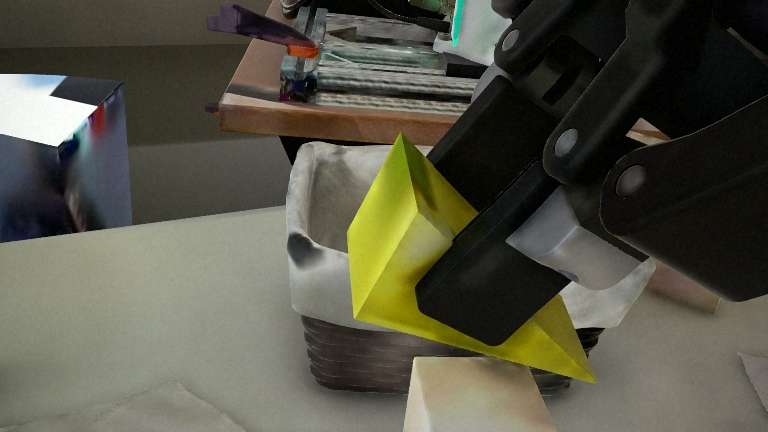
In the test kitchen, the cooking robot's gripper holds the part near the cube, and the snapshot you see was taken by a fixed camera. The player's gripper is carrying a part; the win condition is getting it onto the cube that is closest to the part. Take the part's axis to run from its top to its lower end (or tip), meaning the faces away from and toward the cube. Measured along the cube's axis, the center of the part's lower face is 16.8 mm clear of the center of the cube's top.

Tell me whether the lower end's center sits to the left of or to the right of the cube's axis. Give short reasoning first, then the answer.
Lower end at [469, 307], cube at [483, 394]
Gap along the axis ≈ 16.8 mm
Pushed straight on, it lands at [458, 365]
Its miss has a component of 29.5 px left
Scale that way ≈ 4.29 px/mm
Offset = 29.5 / 4.29 = 6.9 mm
=> left

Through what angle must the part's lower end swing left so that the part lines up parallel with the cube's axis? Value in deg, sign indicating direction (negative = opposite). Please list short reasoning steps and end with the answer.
Lower end at [469, 307]
10 mm back along its center line: [490, 276]
If it were straight, that would be at [476, 270]
The difference has a component of 15.6 px right
At about 4.49 px/mm, that's 15.6 / 4.49 = 3.5 mm
Its top leans asin(3.5 / 10) = 20° that way, so its lower end points left
=> -20

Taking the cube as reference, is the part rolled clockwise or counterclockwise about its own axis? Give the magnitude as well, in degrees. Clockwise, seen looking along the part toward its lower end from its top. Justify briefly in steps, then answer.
Across its lower end, its midline runs from [349, 272] to [576, 338]
Matched to the cube, that would run from [349, 271] to [576, 339]
So it's rolled about 1° counterclockwise
=> 1 deg counterclockwise

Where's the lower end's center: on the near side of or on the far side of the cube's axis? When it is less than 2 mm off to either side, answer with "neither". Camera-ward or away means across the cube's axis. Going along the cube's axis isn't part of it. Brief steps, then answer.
Lower end at [469, 307], cube at [483, 394]
Gap along the axis ≈ 16.8 mm
Pushed straight on, it lands at [458, 365]
Its miss has a component of 23.4 px to the far side
Scale that way ≈ 2.66 px/mm
Offset = 23.4 / 2.66 = 8.8 mm
=> far side

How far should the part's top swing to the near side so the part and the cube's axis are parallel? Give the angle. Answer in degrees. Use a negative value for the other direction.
-2

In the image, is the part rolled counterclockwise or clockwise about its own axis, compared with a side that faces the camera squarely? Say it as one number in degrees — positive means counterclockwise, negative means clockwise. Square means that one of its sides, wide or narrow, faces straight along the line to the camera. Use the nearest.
33
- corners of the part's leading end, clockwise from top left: [346, 231], [559, 297], [595, 384], [353, 319]
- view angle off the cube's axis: 51 deg
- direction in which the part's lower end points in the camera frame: [-0.42, 0.75, 0.51]
